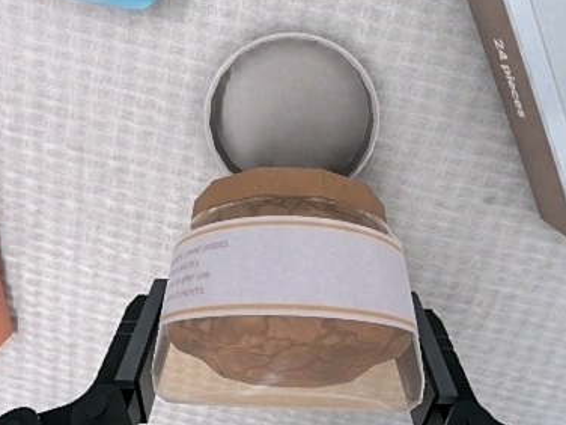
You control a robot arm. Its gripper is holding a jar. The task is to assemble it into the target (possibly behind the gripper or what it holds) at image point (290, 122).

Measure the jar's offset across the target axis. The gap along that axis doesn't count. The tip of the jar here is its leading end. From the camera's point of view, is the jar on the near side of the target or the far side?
The far side.
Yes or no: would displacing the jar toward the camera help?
Yes
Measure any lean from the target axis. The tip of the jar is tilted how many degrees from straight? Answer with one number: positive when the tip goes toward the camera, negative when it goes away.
+38.9°
